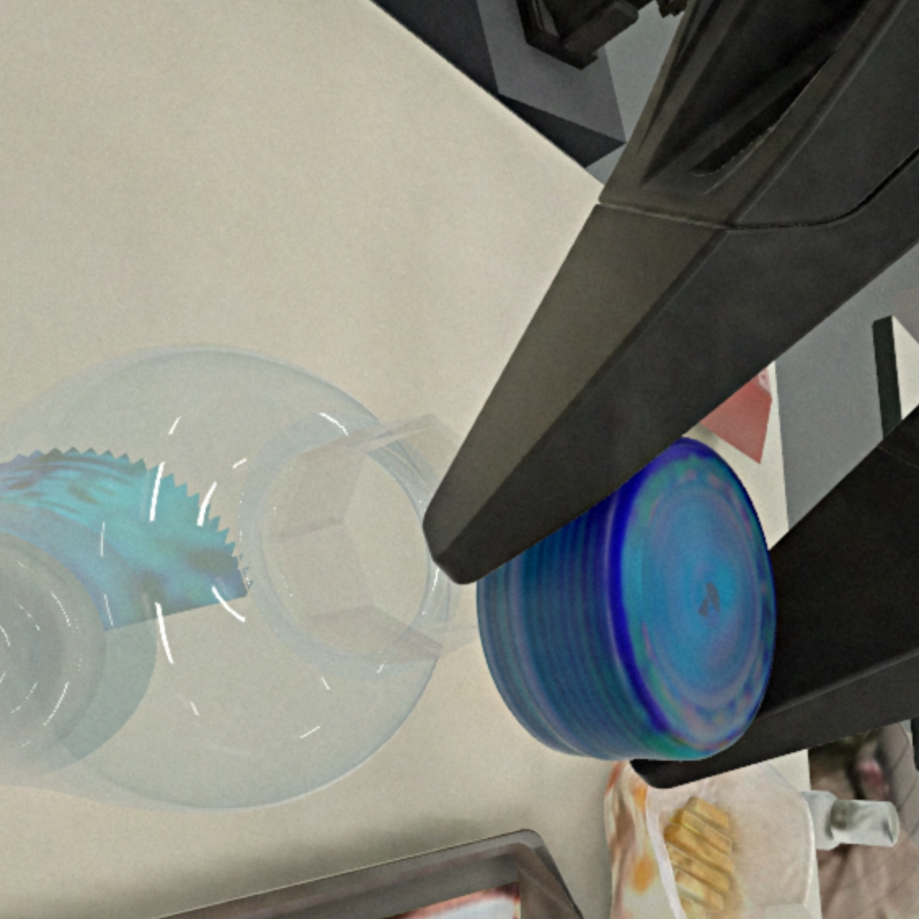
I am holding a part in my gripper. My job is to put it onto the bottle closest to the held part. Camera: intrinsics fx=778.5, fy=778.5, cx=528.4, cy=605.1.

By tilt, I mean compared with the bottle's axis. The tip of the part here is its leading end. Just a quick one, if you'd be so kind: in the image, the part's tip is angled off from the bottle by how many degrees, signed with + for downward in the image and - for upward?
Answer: -2°
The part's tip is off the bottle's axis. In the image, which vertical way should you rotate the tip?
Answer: Down
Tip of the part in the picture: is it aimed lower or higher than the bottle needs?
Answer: higher
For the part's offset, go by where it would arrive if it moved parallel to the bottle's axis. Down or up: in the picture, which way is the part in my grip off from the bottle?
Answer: down
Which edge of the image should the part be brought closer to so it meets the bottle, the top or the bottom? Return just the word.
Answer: top
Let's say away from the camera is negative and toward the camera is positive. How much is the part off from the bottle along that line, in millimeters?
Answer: -7.9 mm
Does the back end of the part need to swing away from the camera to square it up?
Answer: Yes
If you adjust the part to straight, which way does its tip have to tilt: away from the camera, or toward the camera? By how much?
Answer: Toward the camera, 3 degrees
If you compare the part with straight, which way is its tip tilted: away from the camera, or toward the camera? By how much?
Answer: Away from the camera, 3 degrees
